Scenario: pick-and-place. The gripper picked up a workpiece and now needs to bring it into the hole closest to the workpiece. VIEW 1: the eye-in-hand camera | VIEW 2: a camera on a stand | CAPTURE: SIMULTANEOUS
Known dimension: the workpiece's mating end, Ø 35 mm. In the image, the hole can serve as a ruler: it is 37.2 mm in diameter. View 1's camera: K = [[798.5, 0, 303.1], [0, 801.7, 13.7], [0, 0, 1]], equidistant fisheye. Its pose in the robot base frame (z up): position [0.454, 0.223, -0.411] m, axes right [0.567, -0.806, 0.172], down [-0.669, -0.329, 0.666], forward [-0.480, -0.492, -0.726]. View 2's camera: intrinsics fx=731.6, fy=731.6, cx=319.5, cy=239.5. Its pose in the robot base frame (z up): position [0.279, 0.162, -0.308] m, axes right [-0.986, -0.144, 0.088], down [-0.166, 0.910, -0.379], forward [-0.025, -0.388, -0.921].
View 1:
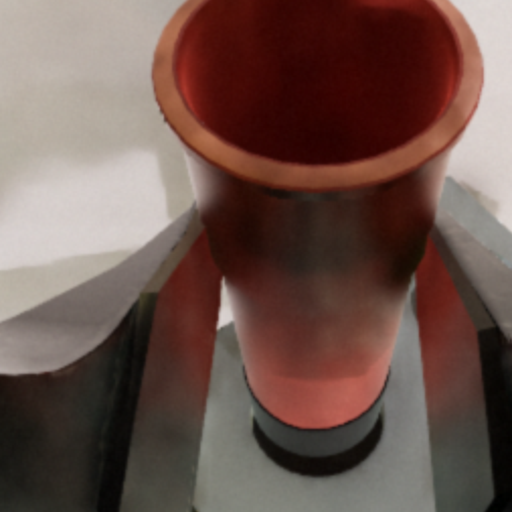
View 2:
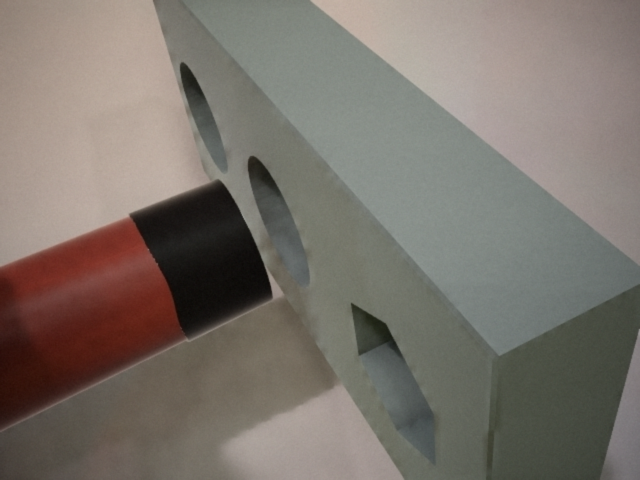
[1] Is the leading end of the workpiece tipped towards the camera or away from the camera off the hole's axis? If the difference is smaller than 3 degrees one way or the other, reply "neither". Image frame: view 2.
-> neither

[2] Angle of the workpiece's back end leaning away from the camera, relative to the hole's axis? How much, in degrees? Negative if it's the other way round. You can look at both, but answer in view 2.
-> 1

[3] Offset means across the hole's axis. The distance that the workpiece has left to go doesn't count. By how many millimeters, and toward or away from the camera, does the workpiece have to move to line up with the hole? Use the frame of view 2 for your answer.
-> 1.6 mm toward the camera.

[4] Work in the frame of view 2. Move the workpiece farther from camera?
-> No

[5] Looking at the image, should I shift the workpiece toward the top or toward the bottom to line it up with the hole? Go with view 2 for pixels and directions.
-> Shift it toward the top of the image.

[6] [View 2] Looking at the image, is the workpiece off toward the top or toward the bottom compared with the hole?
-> It's off toward the bottom of the image.
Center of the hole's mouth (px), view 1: x=317, y=413
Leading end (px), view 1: x=316, y=396
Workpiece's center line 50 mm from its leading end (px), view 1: x=317, y=313
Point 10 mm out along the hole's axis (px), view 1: x=318, y=402
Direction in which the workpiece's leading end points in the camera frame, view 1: [0.01, 0.75, 0.66]
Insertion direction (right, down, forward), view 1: [0.00, 0.74, 0.68]
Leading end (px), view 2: x=244, y=240
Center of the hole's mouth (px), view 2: x=277, y=222
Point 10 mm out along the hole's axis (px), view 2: x=242, y=237
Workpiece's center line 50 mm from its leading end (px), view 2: x=58, y=322
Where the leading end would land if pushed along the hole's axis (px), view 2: x=277, y=226
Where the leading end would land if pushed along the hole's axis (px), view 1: x=316, y=408

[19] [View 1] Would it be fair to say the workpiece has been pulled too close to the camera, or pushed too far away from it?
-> pushed
